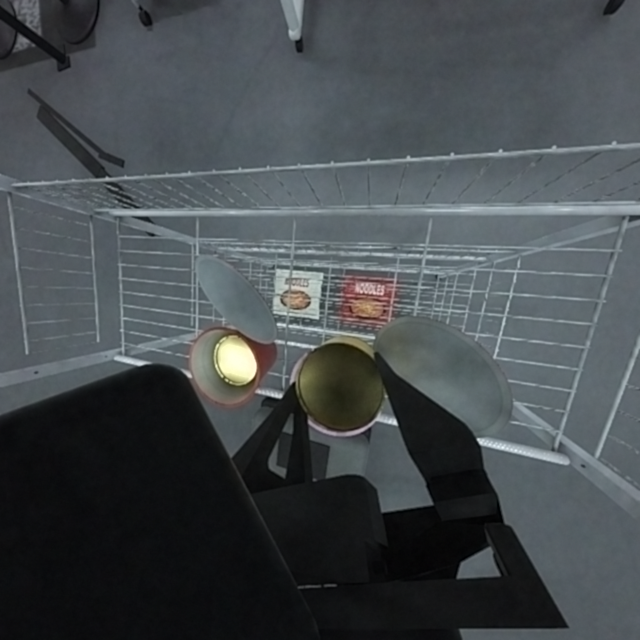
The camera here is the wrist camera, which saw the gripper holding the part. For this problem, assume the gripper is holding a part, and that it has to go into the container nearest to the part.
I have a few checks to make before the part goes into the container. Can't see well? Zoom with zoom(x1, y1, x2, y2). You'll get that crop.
zoom(210, 230, 490, 510)
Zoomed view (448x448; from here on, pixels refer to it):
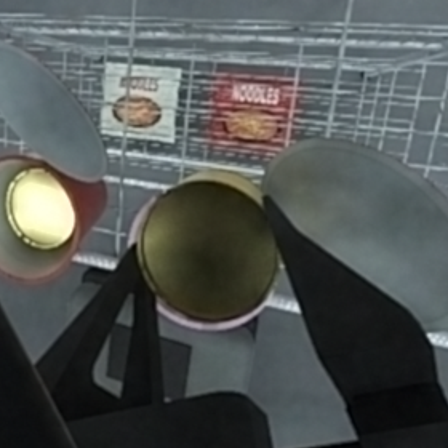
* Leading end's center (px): (217, 224)
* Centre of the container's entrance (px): (199, 257)
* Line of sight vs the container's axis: 28°
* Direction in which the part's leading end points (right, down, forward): [0.25, -0.05, 0.97]
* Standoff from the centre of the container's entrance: 15.7 mm
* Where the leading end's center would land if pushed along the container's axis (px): (220, 215)
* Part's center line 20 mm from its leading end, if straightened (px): (212, 239)

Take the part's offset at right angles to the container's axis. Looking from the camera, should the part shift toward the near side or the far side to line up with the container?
Far side

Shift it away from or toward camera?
Away
